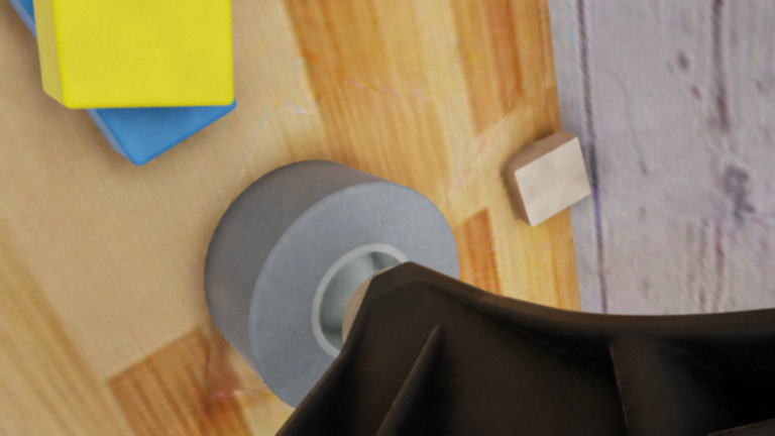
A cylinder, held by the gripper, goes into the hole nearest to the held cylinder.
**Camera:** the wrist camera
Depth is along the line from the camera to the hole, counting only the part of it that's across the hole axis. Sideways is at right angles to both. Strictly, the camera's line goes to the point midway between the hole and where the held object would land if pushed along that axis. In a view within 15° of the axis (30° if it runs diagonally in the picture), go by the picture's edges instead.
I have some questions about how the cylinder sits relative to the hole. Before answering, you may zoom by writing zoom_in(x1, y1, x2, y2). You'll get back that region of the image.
zoom_in(250, 160, 480, 390)
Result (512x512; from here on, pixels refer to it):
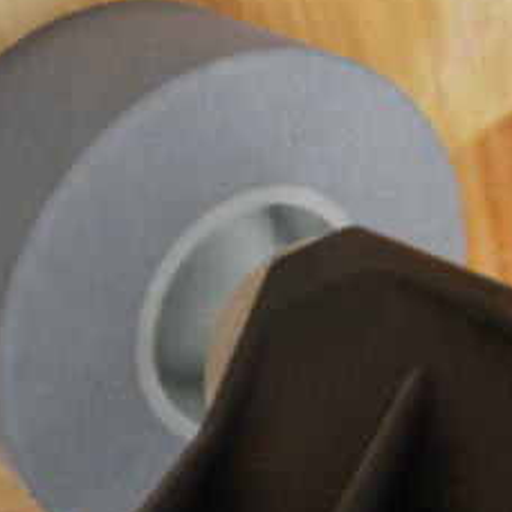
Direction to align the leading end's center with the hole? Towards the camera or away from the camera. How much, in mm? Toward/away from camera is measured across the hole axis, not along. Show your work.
Leading end at x=320, y=359, hole at x=259, y=318
Gap along the axis ≈ 21.0 mm
Pushed straight in, it lands at x=229, y=298
Its miss has a component of 36.6 px towards the camera
Scale that way ≈ 5.82 px/mm
Offset = 36.6 / 5.82 = 6.3 mm
Final answer: away, 6.3 mm
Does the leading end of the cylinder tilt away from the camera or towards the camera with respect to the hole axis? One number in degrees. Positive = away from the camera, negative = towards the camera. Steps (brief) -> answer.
Leading end at x=320, y=359
10 mm back along its center line: x=364, y=386
If it were straight, that would be at x=371, y=393
The difference has a component of 9.5 px towards the camera
At about 6.26 px/mm, that's 9.5 / 6.26 = 1.5 mm
Its back end leans asin(1.5 / 10) = 9° that way, so its leading end points away from the camera
Final answer: 9
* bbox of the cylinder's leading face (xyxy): [203, 234, 428, 483]
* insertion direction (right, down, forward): [-0.57, -0.25, 0.79]
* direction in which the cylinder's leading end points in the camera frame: [-0.48, -0.15, 0.87]
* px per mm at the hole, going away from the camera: 5.7
